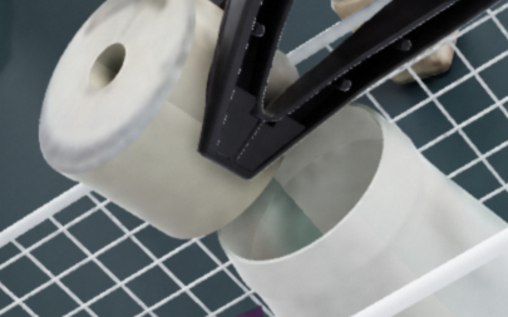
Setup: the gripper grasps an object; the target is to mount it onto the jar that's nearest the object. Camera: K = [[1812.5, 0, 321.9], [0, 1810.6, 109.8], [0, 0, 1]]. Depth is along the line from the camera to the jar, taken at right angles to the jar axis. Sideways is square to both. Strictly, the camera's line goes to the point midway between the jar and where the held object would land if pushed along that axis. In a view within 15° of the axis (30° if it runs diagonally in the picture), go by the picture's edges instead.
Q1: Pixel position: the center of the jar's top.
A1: x=300, y=180

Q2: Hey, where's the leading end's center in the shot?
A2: x=222, y=141

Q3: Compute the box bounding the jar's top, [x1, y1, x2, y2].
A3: [215, 100, 387, 264]

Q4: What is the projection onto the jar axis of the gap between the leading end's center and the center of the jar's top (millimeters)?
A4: 5.9 mm

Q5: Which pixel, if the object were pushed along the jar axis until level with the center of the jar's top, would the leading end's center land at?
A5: x=237, y=157

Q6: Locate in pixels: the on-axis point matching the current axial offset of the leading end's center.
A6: x=285, y=164

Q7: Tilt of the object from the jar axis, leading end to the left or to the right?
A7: Right

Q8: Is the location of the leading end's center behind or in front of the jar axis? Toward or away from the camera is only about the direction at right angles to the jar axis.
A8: Behind

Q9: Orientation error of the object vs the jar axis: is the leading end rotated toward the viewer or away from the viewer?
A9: Away

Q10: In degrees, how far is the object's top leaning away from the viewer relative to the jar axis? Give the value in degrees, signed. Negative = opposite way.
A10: -2

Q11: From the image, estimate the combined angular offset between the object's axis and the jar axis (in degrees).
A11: 12°
